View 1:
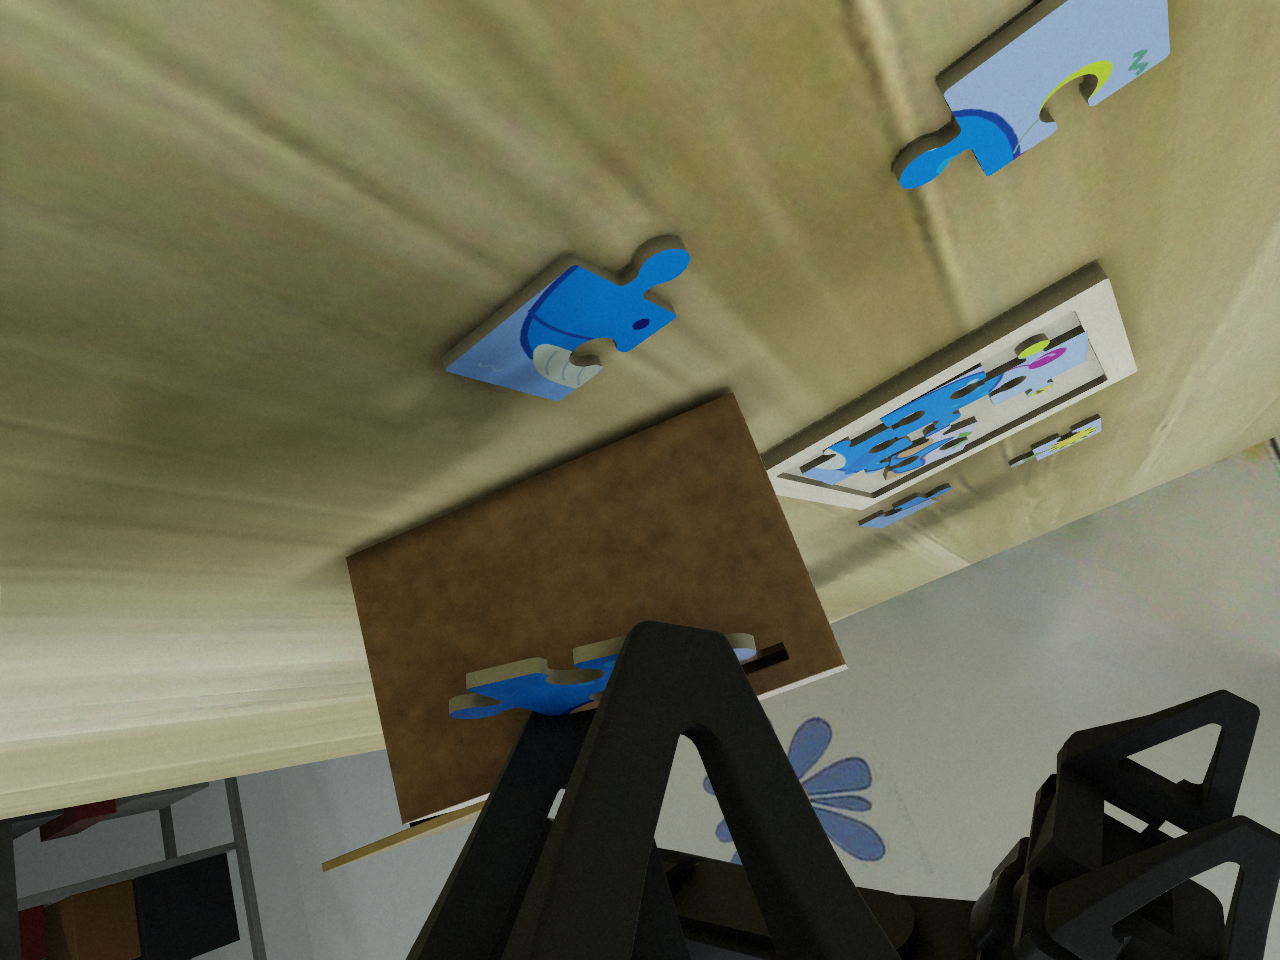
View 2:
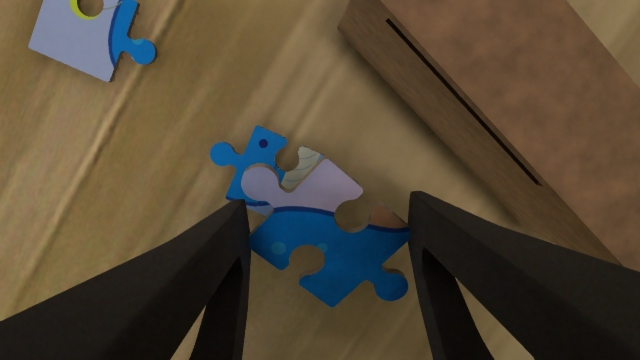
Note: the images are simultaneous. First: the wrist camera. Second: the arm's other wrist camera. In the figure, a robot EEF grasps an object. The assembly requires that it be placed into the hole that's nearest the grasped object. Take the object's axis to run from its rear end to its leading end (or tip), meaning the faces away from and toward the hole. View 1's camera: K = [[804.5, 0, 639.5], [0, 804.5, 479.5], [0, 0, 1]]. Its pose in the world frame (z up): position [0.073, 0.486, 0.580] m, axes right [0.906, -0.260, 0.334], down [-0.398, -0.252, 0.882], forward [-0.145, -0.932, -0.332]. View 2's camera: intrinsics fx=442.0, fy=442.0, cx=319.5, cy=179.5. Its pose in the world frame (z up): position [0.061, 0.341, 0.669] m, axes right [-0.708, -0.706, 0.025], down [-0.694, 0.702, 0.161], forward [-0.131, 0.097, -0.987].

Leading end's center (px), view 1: (629, 694)
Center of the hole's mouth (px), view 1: (665, 694)
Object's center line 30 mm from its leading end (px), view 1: (555, 660)
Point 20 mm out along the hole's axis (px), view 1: (641, 694)
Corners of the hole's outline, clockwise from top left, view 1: (549, 728), (782, 641), (789, 658), (553, 745)
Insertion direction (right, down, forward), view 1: [0.26, 0.25, 0.93]
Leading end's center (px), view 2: (372, 194)
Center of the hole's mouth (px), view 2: (466, 105)
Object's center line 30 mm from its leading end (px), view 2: (290, 274)
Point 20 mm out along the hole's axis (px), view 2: (404, 166)
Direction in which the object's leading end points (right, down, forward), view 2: [0.67, -0.69, -0.27]
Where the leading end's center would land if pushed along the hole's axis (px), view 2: (465, 104)
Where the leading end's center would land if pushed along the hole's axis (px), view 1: (668, 694)
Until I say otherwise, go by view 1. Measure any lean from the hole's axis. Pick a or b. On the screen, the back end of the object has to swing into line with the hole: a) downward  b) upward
a
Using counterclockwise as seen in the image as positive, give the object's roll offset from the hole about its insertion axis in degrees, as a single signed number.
-8
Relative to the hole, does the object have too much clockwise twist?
Yes.
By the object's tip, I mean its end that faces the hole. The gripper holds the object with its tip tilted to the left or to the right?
The tip is tilted to the right.
